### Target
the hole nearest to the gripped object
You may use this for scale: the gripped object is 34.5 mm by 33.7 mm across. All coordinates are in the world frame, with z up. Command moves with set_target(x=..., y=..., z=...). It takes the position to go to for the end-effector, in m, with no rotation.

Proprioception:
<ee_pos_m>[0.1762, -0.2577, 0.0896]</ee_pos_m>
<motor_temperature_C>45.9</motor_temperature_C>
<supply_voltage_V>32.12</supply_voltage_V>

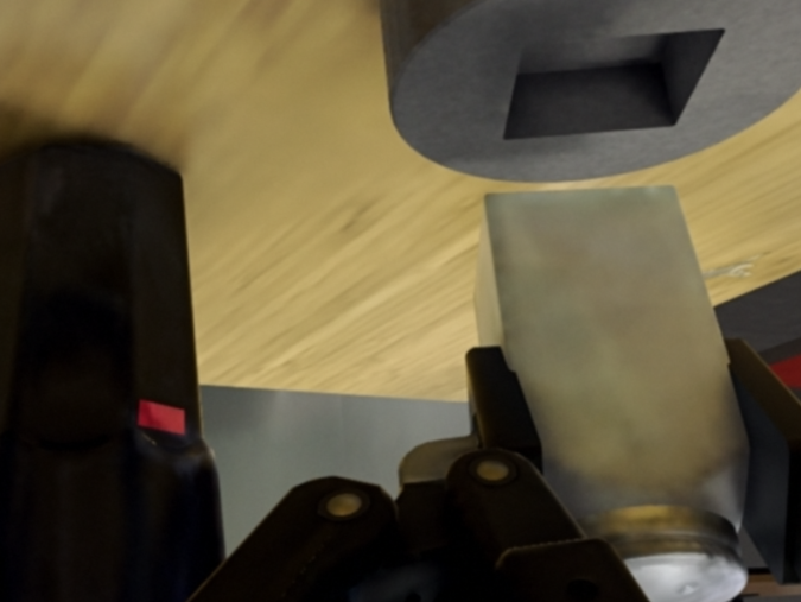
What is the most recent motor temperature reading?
45.9 C
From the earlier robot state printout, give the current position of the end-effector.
[0.1762, -0.2577, 0.0896]
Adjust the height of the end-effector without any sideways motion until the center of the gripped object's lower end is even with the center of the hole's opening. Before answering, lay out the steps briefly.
Now at [0.1762, -0.2577, 0.0896]
Move by [0.0000, 0.0000, -0.0250]
x: 0.1762 + 0.0000 = 0.1762
y: -0.2577 + 0.0000 = -0.2577
z: 0.0896 - 0.0250 = 0.0646
=> set_target(x=0.1762, y=-0.2577, z=0.0646)
